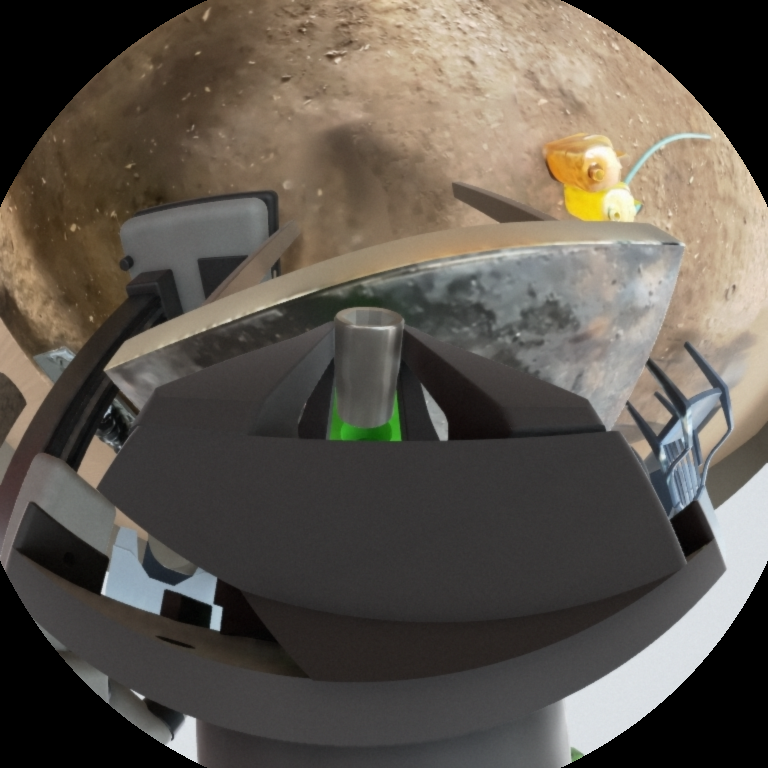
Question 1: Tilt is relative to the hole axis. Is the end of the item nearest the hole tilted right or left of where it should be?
left
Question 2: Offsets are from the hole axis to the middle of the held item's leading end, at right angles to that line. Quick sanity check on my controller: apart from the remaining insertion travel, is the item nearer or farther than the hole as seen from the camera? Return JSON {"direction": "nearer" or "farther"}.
{"direction": "nearer"}
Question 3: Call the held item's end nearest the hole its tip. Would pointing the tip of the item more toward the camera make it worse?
Yes
